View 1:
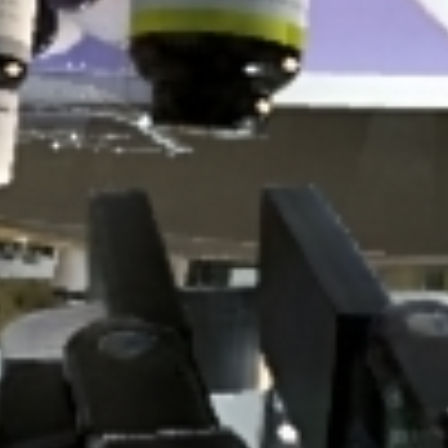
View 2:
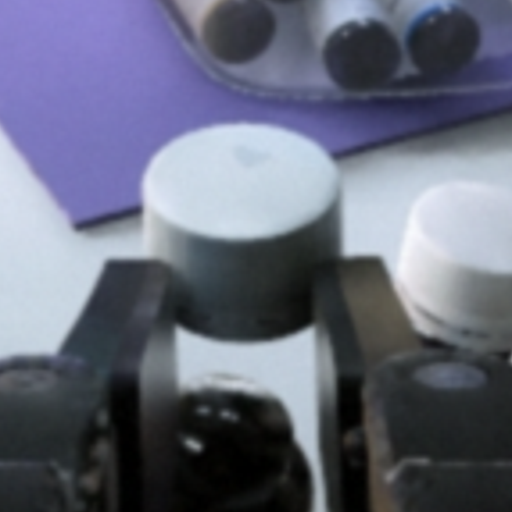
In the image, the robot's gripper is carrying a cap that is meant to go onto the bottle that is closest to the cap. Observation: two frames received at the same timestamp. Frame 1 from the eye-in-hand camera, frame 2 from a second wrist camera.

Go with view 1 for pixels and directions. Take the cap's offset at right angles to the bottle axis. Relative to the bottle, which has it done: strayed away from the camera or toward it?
away

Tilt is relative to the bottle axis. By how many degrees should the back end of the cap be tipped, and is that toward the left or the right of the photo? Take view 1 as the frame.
7.2°, toward the left.
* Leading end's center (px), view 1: (191, 287)
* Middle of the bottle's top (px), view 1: (208, 129)
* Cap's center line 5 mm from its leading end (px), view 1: (192, 325)
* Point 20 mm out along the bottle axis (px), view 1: (195, 280)
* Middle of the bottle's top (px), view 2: (225, 424)
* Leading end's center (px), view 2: (244, 276)
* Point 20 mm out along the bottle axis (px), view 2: (242, 294)
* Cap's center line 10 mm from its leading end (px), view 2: (242, 204)
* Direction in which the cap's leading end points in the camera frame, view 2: [0.06, 0.88, 0.48]
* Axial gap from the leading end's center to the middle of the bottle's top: 21 mm
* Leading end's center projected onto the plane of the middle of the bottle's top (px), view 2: (226, 411)
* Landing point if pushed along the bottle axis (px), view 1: (205, 130)
